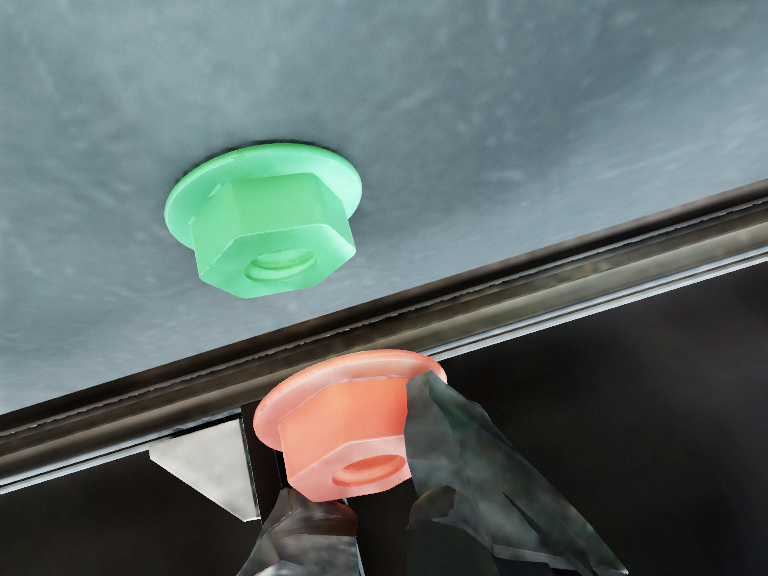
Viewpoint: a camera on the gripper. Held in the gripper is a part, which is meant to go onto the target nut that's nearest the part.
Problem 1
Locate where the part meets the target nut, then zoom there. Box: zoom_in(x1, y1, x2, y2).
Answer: zoom_in(70, 110, 480, 520)
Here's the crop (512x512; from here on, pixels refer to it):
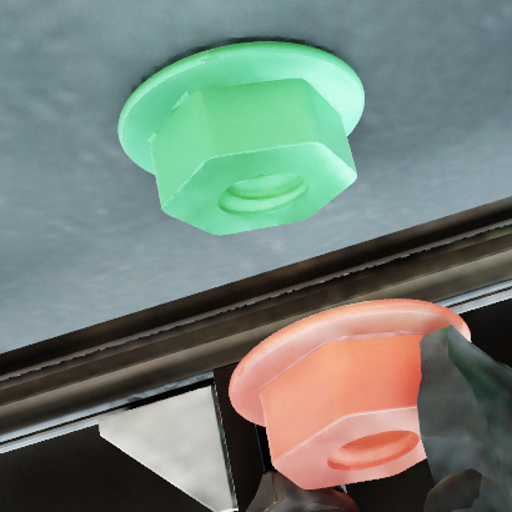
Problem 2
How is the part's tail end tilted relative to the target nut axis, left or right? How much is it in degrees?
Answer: Left, 1°
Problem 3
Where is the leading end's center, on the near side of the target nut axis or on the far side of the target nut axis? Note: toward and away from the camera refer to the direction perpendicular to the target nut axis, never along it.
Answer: Far side
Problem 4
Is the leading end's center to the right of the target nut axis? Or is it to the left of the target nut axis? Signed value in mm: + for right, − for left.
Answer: 6.2
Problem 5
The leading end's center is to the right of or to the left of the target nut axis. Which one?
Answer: Right
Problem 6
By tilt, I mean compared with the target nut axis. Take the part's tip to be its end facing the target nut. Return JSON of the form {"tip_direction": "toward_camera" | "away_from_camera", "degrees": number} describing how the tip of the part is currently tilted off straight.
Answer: {"tip_direction": "away_from_camera", "degrees": 15}
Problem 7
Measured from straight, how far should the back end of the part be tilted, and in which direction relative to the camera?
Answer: 15°, away from the camera
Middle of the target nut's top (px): [264, 196]
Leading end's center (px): [351, 364]
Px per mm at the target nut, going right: 7.4
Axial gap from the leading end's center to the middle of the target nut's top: 23.1 mm
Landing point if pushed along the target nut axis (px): [314, 217]
